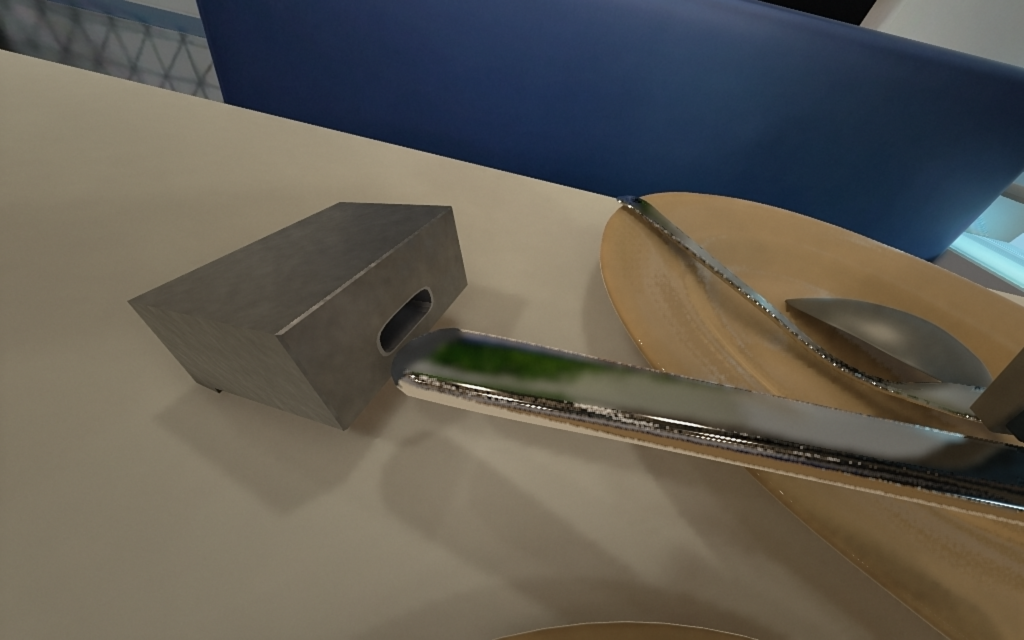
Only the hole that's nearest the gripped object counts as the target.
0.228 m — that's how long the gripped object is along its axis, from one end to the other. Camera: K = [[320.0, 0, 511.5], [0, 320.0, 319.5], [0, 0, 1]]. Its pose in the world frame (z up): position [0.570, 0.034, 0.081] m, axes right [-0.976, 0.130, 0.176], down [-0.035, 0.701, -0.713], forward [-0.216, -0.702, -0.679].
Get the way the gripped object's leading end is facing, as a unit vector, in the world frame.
[0.84, -0.46, -0.29]
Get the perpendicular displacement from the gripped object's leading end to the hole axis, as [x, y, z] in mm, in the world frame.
[-5.9, -10.3, -1.5]
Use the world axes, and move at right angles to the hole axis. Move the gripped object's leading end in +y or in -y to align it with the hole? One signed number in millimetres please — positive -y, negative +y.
10.3
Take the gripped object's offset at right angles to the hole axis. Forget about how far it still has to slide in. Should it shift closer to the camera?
No
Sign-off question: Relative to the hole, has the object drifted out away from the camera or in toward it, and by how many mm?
In toward the camera, 9.3 mm
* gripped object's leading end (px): (405, 351)
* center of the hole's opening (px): (408, 317)
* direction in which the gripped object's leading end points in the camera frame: [-0.93, -0.15, 0.33]
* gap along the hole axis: 8.1 mm
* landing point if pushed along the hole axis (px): (374, 345)
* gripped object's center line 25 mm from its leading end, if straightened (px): (518, 375)
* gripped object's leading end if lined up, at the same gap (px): (436, 322)
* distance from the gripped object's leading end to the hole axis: 12.0 mm
